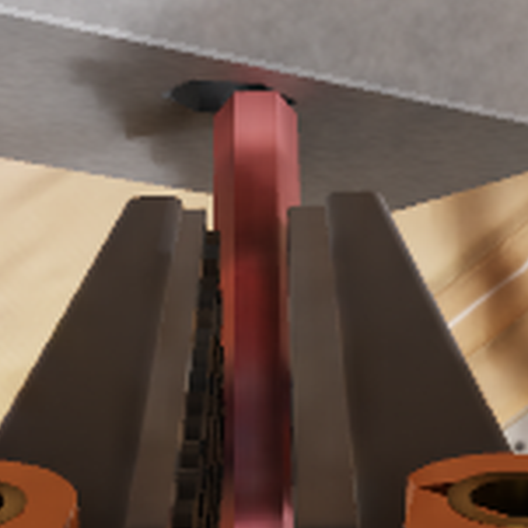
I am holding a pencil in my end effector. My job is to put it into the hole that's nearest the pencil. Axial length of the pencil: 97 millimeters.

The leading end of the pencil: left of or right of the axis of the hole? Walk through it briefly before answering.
Leading end at (255, 115), hole at (229, 98)
Gap along the axis ≈ 2.1 mm
Pushed straight in, it lands at (256, 94)
Its miss has a component of 27.4 px right
Scale that way ≈ 10.84 px/mm
Offset = 27.4 / 10.84 = 2.5 mm
Answer: Right

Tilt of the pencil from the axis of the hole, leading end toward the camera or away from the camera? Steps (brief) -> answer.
If it were straight, the pencil would be seen about 75° from end-on
It's seen about 49° from end-on
Its back end leans 75 - 49 = 26° toward the camera, so its leading end points away from the camera
Answer: Away

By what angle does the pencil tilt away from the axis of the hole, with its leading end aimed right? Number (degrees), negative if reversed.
-3
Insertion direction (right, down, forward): [0.06, -0.99, 0.16]
